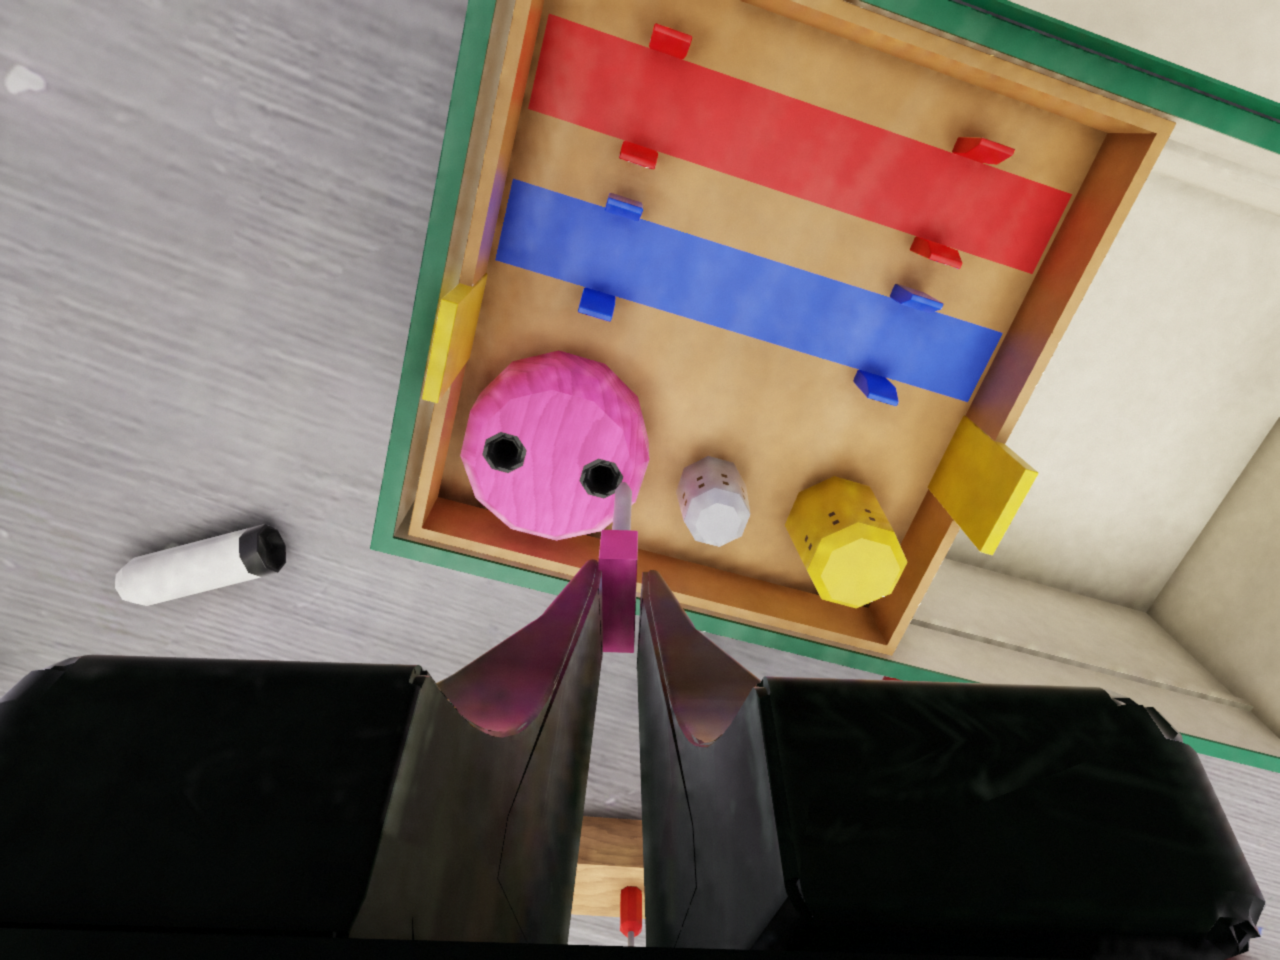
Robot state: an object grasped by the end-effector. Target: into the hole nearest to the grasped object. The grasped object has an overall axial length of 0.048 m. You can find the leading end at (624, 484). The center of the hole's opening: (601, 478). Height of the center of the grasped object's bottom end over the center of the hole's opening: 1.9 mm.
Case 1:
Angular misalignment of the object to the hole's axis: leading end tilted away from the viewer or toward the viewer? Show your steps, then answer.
Leading end at (624, 484)
30 mm back along its center line: (620, 553)
If it were straight, that would be at (622, 545)
The difference has a component of 8.3 px away from the viewer
At about 4.23 px/mm, that's 8.3 / 4.23 = 2.0 mm
Its back end leans asin(2.0 / 30) = 4° that way, so its leading end points toward the viewer
Answer: Toward
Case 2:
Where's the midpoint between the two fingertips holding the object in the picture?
(618, 560)
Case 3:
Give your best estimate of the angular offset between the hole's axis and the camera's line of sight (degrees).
25
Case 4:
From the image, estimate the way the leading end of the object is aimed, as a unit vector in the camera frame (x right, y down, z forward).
[0.01, -0.47, 0.88]
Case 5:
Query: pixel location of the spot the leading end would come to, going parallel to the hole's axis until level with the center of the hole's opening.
(624, 481)
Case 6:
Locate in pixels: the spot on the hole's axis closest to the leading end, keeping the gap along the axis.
(601, 482)
